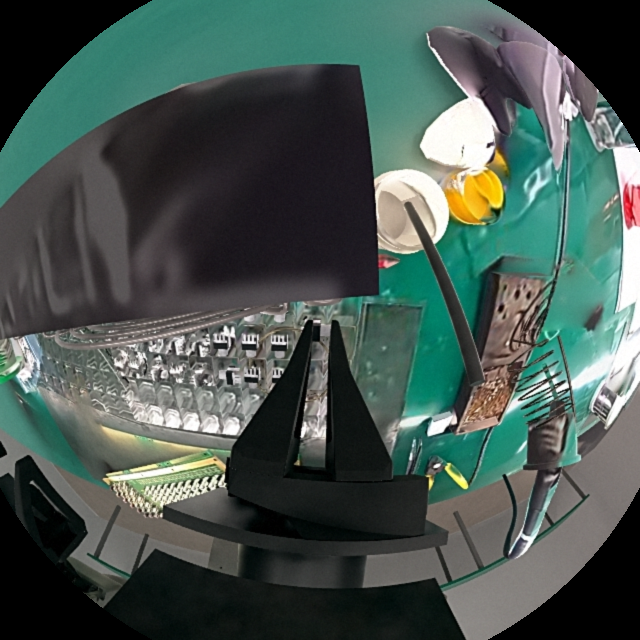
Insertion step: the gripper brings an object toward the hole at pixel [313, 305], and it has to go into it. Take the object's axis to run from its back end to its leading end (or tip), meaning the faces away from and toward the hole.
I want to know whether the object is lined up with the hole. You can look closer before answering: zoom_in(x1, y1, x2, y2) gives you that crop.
zoom_in(270, 240, 380, 350)
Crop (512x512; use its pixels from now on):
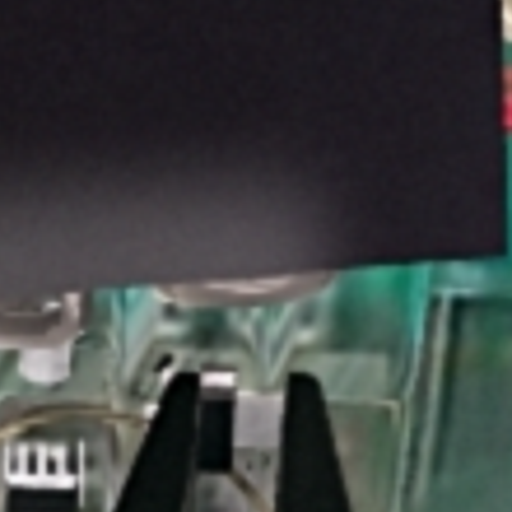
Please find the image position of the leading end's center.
[217, 400]
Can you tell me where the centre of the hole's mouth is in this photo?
[204, 307]
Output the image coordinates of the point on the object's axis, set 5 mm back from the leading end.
[215, 419]
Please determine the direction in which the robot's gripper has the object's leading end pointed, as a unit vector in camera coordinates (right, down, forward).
[0.03, -0.41, 0.91]
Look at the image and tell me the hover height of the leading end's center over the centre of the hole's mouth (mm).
12.2
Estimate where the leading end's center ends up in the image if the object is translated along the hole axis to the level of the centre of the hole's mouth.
[212, 369]
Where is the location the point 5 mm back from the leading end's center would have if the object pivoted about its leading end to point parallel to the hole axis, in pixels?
[219, 415]
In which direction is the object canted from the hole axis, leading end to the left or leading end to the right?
right
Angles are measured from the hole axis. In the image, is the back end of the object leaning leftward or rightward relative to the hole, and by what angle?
Leftward, 6°
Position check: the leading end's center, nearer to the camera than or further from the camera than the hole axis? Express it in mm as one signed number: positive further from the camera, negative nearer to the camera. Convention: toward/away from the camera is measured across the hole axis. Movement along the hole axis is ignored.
8.6
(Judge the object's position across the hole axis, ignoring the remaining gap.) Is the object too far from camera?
Yes
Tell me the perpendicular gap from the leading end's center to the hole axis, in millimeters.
8.6
